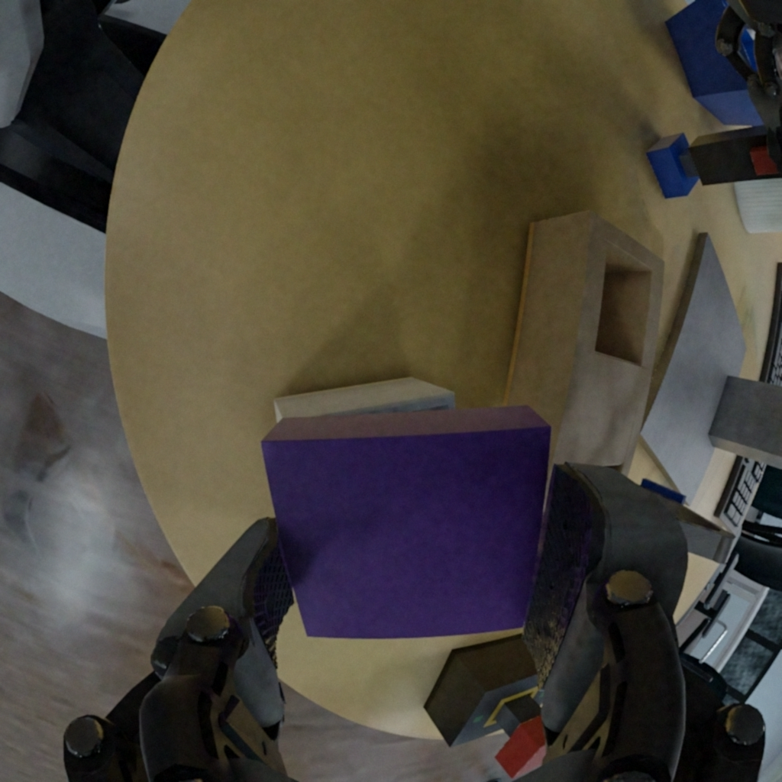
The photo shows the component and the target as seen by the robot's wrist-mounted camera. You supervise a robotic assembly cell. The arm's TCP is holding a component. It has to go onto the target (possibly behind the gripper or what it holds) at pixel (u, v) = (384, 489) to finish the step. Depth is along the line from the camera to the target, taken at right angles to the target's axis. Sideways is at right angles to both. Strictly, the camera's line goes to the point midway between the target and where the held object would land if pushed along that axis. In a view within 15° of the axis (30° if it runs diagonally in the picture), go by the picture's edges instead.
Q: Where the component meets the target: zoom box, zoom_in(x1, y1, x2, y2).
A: zoom_in(220, 330, 630, 740)
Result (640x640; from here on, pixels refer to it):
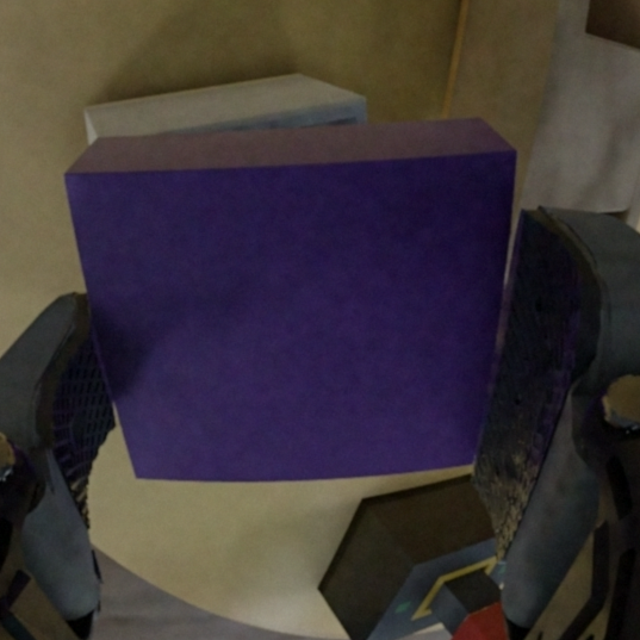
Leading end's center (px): (297, 296)
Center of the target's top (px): (257, 249)
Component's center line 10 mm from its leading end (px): (298, 328)
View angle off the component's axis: 33°
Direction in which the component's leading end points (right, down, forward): [0.03, -0.24, 0.97]
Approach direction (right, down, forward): [-0.38, -0.18, 0.91]
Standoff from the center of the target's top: 21.2 mm
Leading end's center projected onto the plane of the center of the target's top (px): (255, 251)
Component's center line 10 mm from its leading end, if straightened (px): (321, 323)
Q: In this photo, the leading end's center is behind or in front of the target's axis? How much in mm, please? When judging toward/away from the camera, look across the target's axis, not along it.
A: 0.0 mm
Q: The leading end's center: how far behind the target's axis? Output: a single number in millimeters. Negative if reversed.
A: 0.0
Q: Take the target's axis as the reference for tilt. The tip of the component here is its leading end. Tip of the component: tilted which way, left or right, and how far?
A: 21° to the right
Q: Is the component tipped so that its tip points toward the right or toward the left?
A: Its tip points toward the right.
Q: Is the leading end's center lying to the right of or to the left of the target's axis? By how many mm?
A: 0.5 mm left
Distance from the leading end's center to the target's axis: 0.5 mm
